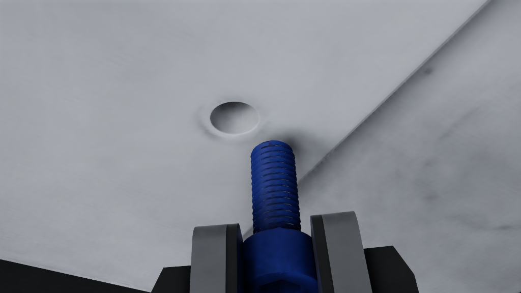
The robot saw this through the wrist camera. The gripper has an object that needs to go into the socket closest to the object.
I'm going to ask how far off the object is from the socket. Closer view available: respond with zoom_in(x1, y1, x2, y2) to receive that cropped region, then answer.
zoom_in(120, 3, 410, 293)
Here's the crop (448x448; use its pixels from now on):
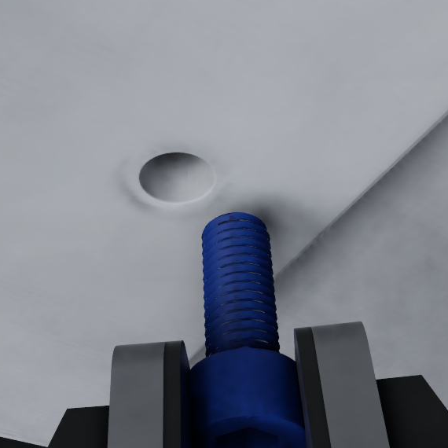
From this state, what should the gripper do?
Shift the object 6.9 mm left and 4.2 mm to the near side. Then push it straight in.
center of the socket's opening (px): [177, 179]
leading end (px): [235, 234]
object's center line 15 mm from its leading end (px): [242, 338]
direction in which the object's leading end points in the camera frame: [-0.03, -0.76, 0.65]
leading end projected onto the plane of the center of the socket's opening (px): [234, 200]
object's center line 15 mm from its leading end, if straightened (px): [240, 340]
